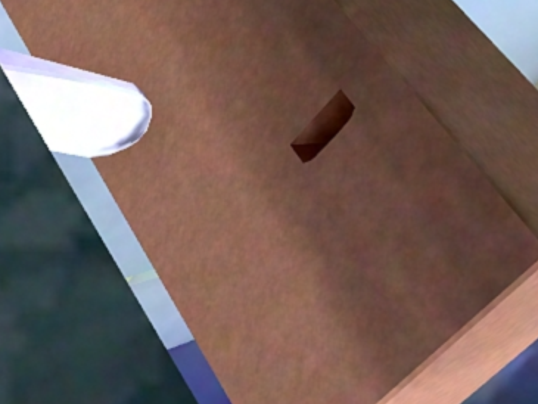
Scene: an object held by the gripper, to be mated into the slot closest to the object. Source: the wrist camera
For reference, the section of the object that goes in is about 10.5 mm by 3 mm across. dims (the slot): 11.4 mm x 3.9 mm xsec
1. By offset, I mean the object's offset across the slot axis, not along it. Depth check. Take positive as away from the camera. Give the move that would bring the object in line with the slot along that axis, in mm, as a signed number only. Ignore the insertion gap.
-6
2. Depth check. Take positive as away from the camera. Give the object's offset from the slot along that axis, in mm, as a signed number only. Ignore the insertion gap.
+6
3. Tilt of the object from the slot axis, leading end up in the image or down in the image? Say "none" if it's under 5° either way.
Down
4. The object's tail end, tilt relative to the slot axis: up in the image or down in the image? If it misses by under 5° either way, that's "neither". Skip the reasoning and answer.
Up
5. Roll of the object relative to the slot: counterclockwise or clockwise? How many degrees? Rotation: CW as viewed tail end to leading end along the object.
Counterclockwise, 2°
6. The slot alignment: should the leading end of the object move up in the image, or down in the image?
Down
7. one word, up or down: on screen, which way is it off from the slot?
up
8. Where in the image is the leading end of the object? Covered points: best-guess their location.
(138, 127)
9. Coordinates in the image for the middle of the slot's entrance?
(323, 128)
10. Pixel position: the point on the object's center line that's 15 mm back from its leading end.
(46, 110)
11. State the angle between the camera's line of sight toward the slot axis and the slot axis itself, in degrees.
34°
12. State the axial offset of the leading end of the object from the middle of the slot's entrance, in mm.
30 mm
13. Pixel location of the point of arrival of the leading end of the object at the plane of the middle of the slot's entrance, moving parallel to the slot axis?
(286, 122)
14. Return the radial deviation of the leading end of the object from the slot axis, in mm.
6 mm
